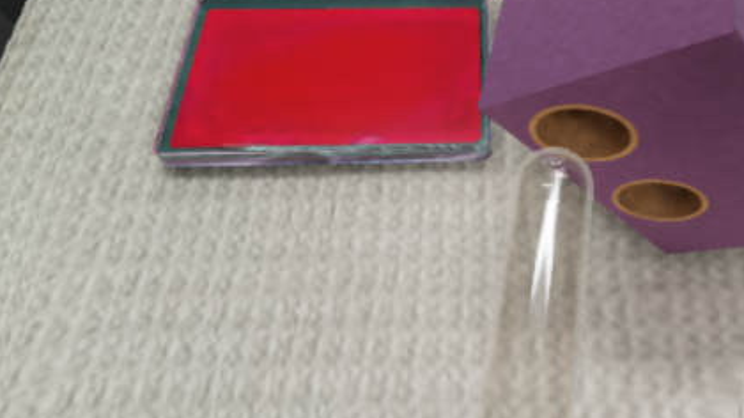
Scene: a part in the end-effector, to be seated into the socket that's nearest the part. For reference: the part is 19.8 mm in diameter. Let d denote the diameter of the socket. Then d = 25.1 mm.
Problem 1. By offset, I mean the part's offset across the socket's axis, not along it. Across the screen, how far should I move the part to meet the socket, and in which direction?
6 mm to the right
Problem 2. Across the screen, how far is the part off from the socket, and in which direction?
6 mm to the left
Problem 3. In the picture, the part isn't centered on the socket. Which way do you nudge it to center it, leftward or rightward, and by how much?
Rightward, 6 mm
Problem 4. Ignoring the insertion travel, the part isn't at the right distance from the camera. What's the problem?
It's too far from the camera.
